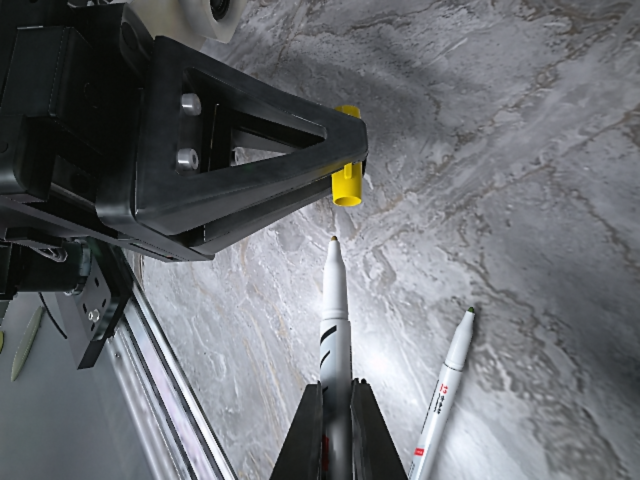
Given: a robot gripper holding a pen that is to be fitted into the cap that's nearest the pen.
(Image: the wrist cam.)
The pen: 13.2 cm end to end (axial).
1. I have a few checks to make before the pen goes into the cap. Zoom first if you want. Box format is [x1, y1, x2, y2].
[200, 130, 380, 310]
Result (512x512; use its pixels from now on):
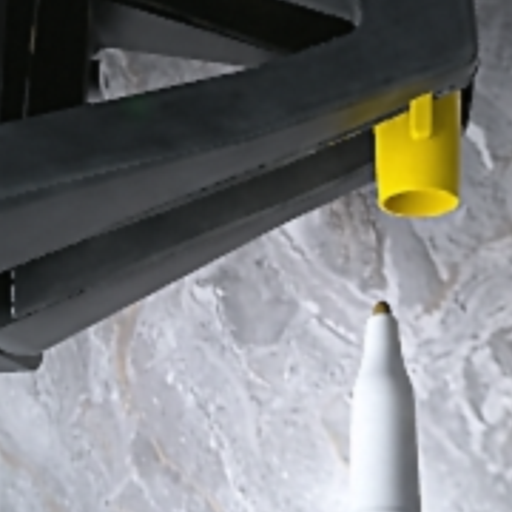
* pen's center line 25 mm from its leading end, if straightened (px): (384, 493)
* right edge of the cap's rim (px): (455, 202)
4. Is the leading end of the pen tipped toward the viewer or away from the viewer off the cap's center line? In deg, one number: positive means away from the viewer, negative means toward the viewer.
13
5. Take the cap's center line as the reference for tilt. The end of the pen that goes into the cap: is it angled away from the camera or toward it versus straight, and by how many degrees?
Away from the camera, 13°
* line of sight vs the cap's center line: 69°
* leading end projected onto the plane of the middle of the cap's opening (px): (381, 204)
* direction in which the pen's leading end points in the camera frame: [0.01, -0.89, 0.46]
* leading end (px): (382, 301)
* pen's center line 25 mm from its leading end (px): (384, 485)
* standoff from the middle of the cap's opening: 13.7 mm
